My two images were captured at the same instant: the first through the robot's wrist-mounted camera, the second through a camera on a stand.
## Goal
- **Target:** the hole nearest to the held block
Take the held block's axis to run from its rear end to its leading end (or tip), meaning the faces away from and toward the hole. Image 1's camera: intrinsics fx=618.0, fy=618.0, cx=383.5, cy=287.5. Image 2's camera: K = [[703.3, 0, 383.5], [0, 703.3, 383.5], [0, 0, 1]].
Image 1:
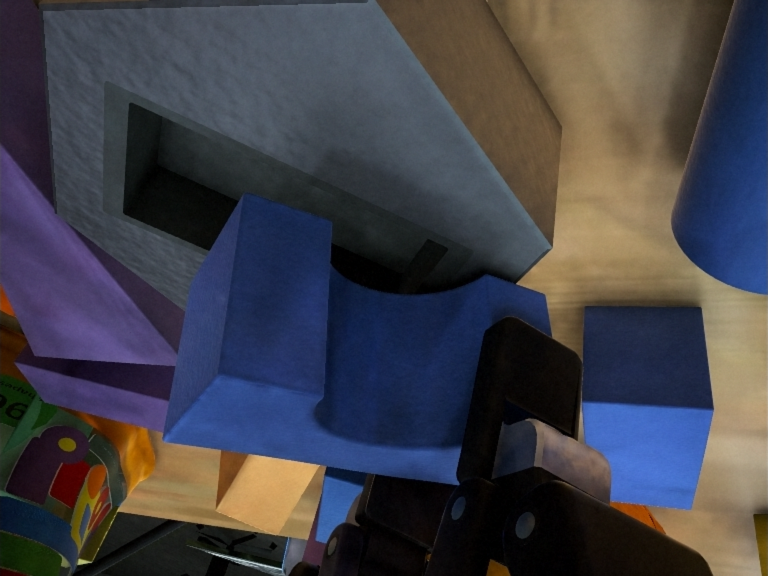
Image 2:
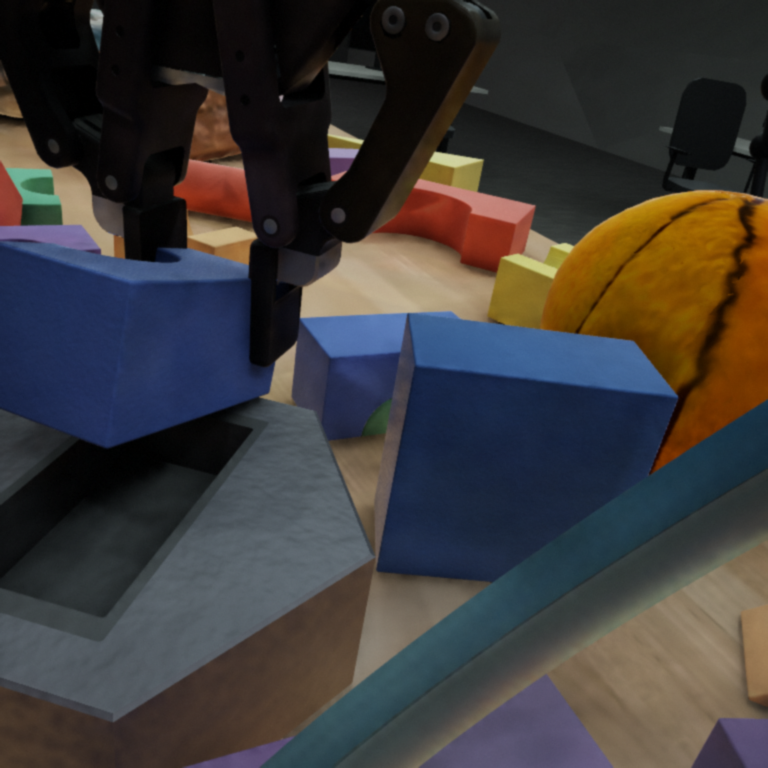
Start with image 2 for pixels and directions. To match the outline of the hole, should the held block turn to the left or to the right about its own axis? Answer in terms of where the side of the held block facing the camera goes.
right
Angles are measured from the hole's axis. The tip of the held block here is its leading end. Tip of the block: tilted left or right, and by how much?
Left by 9.0°
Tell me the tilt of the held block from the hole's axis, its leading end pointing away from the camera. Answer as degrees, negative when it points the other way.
-11.9
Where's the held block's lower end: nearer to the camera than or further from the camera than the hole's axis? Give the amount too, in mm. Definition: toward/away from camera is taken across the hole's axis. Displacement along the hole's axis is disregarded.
further, 26 mm
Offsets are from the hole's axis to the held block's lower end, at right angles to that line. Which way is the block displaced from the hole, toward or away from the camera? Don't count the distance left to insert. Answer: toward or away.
away
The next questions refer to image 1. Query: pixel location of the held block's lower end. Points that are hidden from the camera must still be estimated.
(371, 287)
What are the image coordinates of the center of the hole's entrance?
(276, 230)
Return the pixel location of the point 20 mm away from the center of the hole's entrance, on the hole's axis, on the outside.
(247, 293)
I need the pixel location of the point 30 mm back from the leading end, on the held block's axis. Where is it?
(370, 410)
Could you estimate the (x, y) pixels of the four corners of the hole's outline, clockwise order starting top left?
(129, 101), (450, 248), (387, 327), (122, 214)
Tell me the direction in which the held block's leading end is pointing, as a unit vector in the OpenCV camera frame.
[0.00, -0.85, 0.52]
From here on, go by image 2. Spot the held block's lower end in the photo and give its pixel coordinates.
(145, 396)
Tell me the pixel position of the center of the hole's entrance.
(119, 485)
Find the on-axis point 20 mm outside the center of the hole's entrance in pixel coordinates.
(117, 416)
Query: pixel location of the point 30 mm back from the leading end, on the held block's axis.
(161, 289)
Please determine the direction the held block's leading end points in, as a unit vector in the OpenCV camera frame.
[-0.23, 0.95, 0.23]
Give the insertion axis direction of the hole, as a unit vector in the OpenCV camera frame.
[-0.15, 0.87, 0.47]
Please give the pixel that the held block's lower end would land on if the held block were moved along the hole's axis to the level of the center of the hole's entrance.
(145, 428)
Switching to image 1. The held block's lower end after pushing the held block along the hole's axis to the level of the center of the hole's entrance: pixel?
(381, 255)
